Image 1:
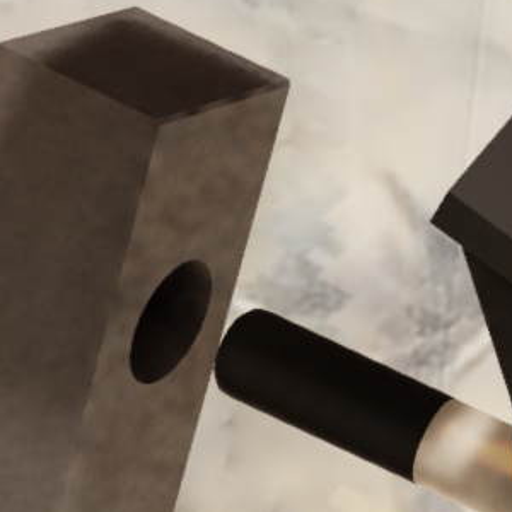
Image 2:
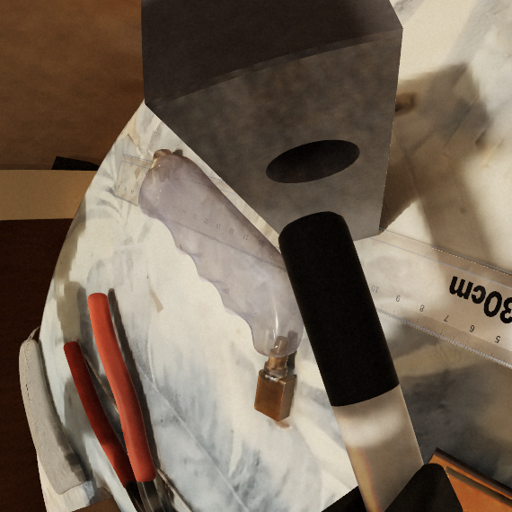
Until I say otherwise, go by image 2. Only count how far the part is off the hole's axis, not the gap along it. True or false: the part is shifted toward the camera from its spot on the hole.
True

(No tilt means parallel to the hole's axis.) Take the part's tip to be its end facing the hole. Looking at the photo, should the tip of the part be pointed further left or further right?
It should be pointed further right.

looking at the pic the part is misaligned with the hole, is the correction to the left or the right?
to the right
